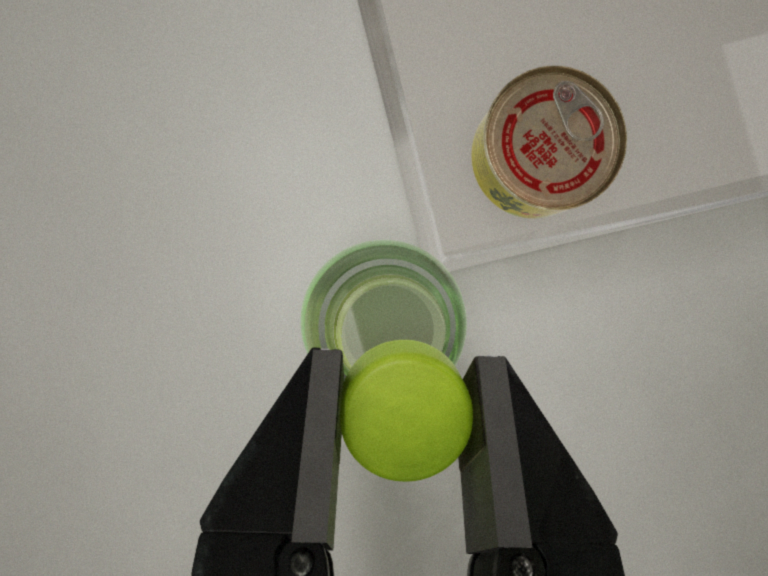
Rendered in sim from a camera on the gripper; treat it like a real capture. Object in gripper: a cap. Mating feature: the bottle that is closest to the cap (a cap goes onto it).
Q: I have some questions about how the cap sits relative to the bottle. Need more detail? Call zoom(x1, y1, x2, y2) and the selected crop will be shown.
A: zoom(210, 156, 630, 576)
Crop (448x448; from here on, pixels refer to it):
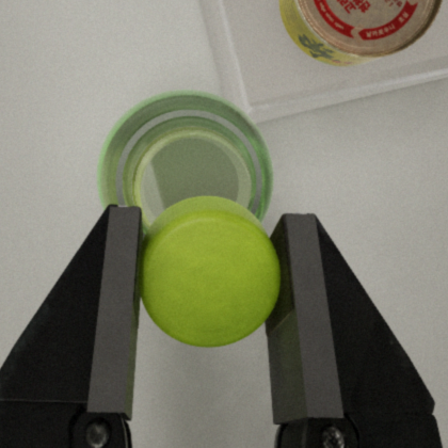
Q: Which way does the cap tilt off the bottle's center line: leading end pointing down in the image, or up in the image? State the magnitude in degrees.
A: Up, 7.7 degrees
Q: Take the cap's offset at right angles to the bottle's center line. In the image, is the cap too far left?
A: No
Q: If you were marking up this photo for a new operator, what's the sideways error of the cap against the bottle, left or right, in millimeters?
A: Right, 2.2 mm
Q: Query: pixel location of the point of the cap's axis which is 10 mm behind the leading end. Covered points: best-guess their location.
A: (209, 278)
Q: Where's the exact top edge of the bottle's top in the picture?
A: (195, 136)
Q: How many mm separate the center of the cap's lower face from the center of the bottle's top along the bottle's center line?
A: Hard to tell when looking along the axis: probably 0 to 6 mm. A look from the side would settle it.
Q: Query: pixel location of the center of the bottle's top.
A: (195, 191)
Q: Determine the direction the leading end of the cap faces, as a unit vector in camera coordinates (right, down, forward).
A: [-0.03, -0.12, 0.99]
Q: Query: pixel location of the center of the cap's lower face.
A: (205, 260)
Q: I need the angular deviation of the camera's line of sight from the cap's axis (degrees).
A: 21.6 degrees
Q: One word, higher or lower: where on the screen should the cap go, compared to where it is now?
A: higher
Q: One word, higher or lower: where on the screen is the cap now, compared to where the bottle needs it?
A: lower
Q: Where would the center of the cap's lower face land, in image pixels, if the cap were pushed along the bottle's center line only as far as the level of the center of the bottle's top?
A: (205, 257)
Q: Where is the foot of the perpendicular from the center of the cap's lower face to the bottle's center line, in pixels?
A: (196, 192)
